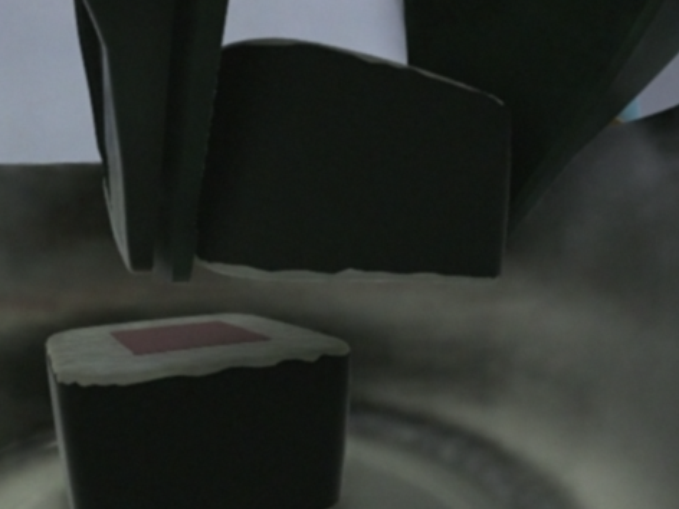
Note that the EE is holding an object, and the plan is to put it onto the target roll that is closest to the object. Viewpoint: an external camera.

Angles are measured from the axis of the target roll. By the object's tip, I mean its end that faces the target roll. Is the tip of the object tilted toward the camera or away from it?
away
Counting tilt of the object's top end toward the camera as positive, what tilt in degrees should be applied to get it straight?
-5°
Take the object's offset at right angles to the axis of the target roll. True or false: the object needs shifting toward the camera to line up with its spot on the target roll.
False
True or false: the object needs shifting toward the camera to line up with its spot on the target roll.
False
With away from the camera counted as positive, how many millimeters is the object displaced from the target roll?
-6 mm
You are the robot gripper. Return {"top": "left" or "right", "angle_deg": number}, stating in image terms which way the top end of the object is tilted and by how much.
{"top": "right", "angle_deg": 3}
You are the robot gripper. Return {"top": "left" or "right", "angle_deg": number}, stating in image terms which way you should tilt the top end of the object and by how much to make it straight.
{"top": "left", "angle_deg": 3}
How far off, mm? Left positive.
-21 mm
